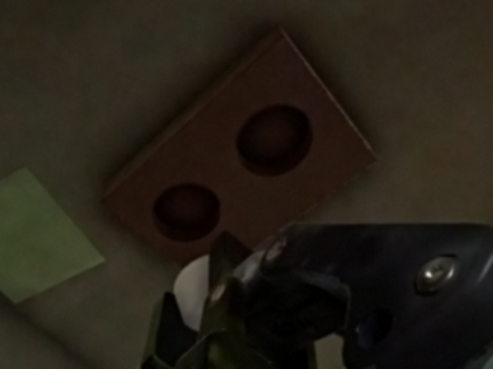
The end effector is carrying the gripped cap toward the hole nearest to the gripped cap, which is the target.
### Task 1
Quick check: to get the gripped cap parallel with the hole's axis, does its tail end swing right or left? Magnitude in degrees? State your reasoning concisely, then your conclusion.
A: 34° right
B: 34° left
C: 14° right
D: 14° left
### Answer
Leading end at (209, 280)
10 mm back along its center line: (218, 302)
If it were straight, that would be at (211, 301)
The difference has a component of 7.9 px right
At about 3.18 px/mm, that's 7.9 / 3.18 = 2.5 mm
Its tail end leans asin(2.5 / 10) = 14° that way, so its leading end points left
=> D
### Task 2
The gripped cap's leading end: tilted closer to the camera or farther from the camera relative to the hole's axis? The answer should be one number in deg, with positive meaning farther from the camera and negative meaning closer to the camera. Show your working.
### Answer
Leading end at (209, 280)
10 mm back along its center line: (218, 302)
If it were straight, that would be at (211, 301)
The difference has a component of 2.4 px farther from the camera
At about 2.35 px/mm, that's 2.4 / 2.35 = 1.0 mm
Its tail end leans asin(1.0 / 10) = 6° that way, so its leading end points closer to the camera
=> -6
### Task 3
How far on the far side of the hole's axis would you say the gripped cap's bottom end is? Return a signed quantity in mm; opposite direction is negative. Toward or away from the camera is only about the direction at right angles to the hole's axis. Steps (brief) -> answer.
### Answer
Leading end at (209, 280), hole at (186, 213)
Gap along the axis ≈ 35.5 mm
Pushed straight in, it lands at (206, 220)
Its miss has a component of 7.0 px farther from the camera
Scale that way ≈ 2.26 px/mm
Offset = 7.0 / 2.26 = 3.1 mm
=> +3.1
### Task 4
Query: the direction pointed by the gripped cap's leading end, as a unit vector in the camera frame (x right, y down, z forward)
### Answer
[-0.27, -0.72, 0.64]
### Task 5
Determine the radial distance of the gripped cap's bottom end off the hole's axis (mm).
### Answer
8.1 mm
